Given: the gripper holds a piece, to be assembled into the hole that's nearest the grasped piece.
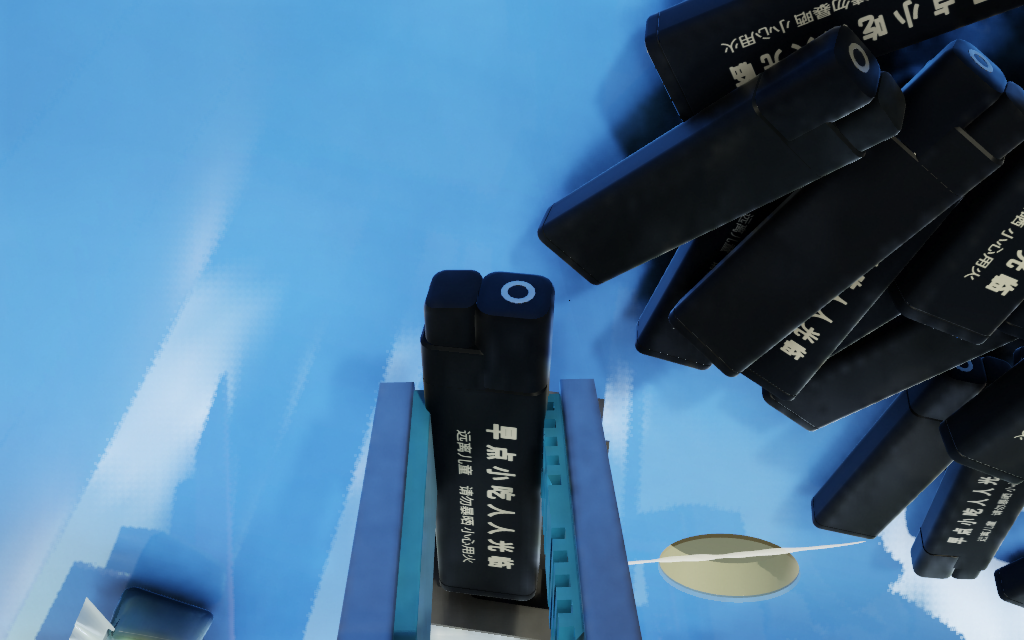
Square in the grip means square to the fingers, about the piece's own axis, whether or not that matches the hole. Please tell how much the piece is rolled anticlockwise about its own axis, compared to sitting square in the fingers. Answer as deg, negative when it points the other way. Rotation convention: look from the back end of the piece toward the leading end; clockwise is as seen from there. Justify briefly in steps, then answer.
Across its leading end, its midline runs from (442, 569) to (537, 581)
Square in the fingers, that would run from (441, 576) to (537, 574)
So it's rolled about 9° clockwise
Answer: -9

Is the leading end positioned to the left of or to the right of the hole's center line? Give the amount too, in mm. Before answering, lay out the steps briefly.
Leading end at (489, 575), hole at (519, 575)
Gap along the axis ≈ 2.8 mm
Pushed straight in, it lands at (490, 578)
Its miss has a component of 28.9 px to the left
Scale that way ≈ 4.71 px/mm
Offset = 28.9 / 4.71 = 6.1 mm
Answer: Left, 6.1 mm

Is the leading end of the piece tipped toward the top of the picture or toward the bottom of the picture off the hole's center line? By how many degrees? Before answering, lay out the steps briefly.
Leading end at (489, 575)
50 mm back along its center line: (488, 415)
If it were straight, that would be at (485, 504)
The difference has a component of 95.2 px toward the top of the picture
At about 5.75 px/mm, that's 95.2 / 5.75 = 16.6 mm
Its back end leans asin(16.6 / 50) = 19° that way, so its leading end points toward the bottom of the picture
Answer: Down, 19°

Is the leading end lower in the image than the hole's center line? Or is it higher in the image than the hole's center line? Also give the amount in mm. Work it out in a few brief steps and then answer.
Leading end at (489, 575), hole at (519, 575)
Gap along the axis ≈ 2.8 mm
Pushed straight in, it lands at (490, 578)
Its miss has a component of 2.4 px toward the bottom of the picture
Scale that way ≈ 4.79 px/mm
Offset = 2.4 / 4.79 = 0.5 mm
Answer: Lower, 0.5 mm
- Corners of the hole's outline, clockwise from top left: (474, 540), (571, 555), (565, 612), (465, 596)
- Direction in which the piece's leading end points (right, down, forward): [-0.01, 0.74, 0.67]
